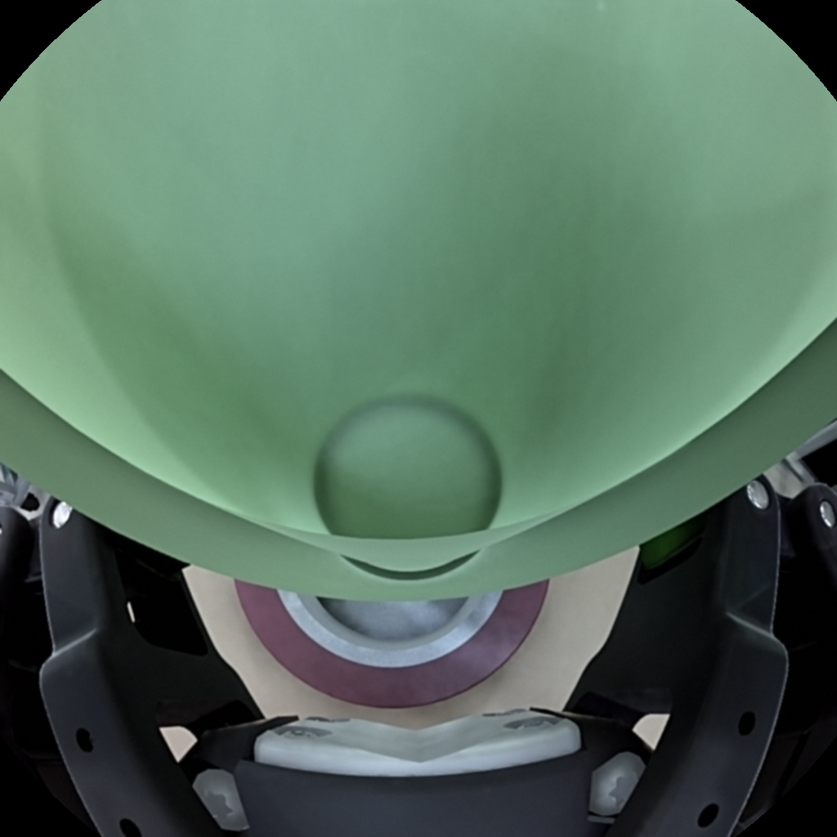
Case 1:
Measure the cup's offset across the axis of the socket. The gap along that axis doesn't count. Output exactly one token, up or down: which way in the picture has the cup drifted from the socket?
up
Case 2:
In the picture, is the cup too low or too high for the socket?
It's too high in the picture.
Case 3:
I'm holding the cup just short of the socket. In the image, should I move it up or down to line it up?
down
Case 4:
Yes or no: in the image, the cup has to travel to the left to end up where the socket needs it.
Yes
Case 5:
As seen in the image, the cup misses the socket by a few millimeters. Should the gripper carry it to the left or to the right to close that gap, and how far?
To the left, 6.6 mm
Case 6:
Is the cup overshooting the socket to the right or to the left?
right
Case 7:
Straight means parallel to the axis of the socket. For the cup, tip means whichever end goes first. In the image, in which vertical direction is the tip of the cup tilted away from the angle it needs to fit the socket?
Down
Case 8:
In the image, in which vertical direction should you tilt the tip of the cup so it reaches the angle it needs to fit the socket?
Up
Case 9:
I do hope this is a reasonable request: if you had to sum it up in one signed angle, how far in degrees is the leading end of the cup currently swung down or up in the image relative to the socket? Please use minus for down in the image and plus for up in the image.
-4°
